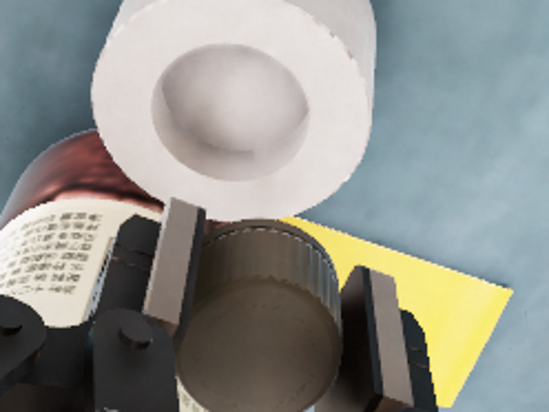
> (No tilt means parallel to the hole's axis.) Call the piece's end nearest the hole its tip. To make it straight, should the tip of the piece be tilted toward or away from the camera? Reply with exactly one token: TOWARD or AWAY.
TOWARD

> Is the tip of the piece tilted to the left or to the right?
The tip is tilted to the left.

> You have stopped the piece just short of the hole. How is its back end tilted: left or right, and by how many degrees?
Right, 4°

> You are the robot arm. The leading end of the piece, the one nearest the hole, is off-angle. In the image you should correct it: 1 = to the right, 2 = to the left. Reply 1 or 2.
1

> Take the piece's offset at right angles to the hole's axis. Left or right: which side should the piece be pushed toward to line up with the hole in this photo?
left

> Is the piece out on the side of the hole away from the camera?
Yes

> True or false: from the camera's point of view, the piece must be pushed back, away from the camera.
False

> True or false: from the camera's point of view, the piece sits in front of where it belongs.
False
